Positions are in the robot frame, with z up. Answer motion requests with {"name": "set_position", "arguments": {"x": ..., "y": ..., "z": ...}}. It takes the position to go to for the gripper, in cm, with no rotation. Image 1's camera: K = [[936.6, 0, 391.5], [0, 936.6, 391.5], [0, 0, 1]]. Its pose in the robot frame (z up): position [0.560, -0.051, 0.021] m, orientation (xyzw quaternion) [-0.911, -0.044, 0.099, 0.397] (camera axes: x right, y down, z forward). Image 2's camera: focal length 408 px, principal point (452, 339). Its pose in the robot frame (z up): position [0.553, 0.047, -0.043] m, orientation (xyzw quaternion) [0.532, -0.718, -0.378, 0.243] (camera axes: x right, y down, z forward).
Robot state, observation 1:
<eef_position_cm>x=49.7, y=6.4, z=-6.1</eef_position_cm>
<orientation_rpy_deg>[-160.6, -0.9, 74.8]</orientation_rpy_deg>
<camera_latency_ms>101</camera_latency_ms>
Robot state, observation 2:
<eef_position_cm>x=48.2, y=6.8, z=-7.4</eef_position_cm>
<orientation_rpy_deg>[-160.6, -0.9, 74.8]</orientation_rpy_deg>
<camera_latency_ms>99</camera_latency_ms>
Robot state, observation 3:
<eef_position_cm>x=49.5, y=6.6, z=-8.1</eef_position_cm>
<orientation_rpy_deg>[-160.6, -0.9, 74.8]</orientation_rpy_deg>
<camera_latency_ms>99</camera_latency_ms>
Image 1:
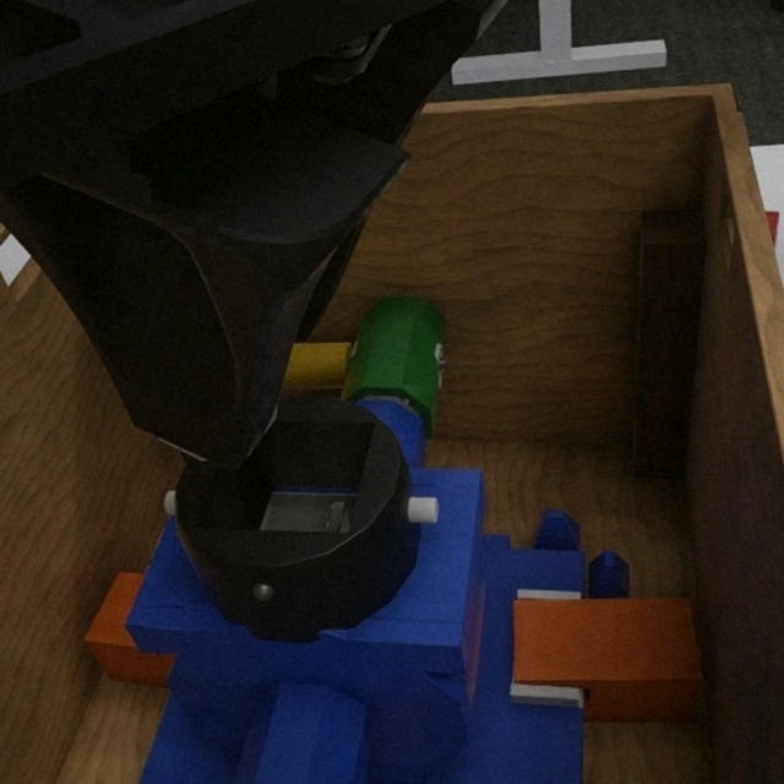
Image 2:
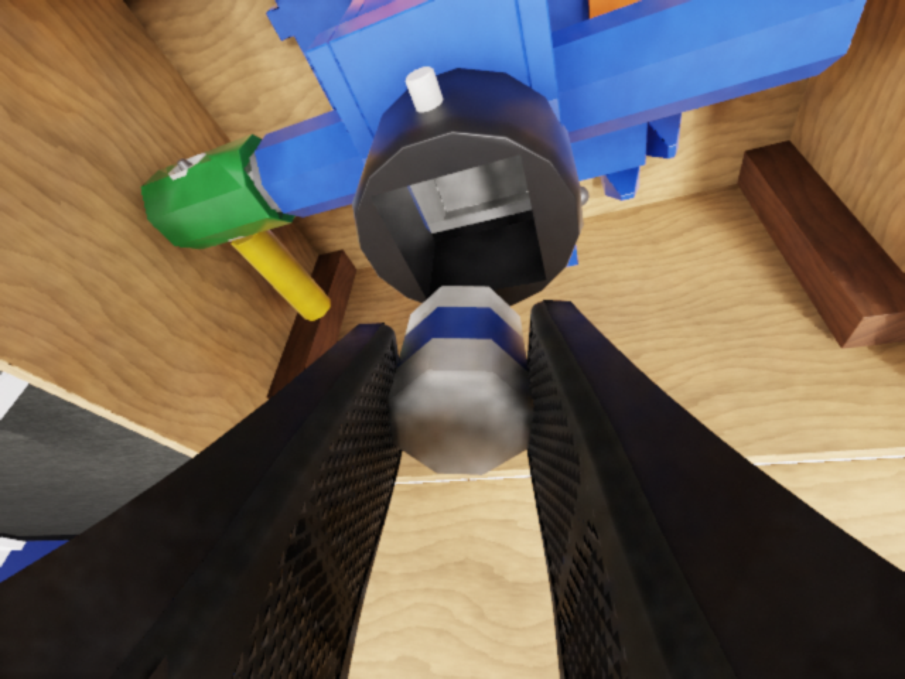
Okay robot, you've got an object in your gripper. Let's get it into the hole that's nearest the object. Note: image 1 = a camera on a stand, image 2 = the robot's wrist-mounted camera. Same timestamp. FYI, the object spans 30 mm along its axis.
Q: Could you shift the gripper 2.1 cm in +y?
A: {"name": "set_position", "arguments": {"x": 49.5, "y": 8.7, "z": -8.1}}
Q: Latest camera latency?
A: 99 ms
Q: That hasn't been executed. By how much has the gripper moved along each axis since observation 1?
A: x=-0.2, y=0.2, z=-2.0
